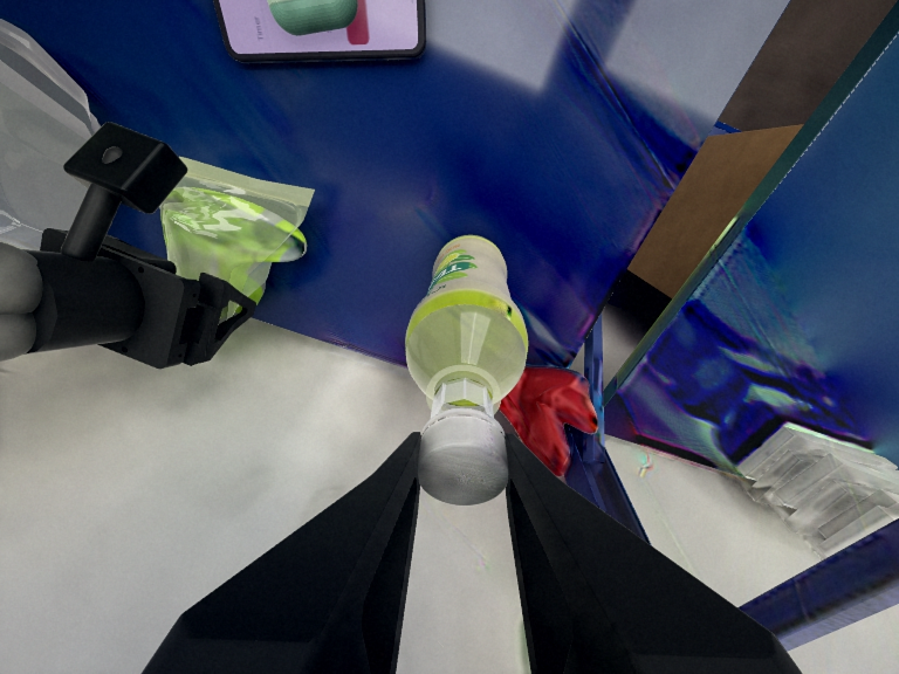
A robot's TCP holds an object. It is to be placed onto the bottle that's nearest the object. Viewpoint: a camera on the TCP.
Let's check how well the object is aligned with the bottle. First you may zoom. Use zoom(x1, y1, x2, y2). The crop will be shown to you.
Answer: zoom(400, 400, 530, 530)
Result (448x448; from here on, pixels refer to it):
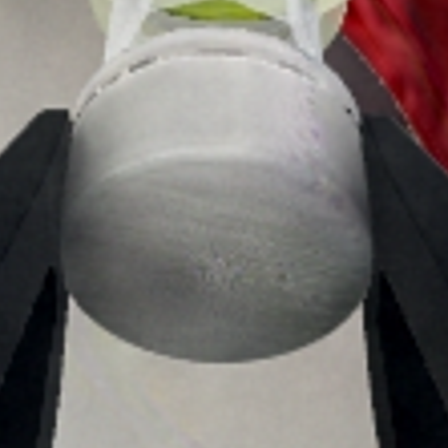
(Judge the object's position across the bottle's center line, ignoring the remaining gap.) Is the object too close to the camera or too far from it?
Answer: Too far
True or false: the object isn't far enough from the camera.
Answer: False
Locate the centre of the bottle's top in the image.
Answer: [214, 72]
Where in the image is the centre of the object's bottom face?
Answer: [216, 139]
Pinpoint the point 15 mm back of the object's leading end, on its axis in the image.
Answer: [214, 260]
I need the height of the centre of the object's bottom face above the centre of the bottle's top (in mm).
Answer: 8.1 mm
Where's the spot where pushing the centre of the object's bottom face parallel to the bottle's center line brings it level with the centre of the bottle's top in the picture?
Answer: [217, 84]
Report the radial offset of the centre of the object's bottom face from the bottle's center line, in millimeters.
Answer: 1.9 mm
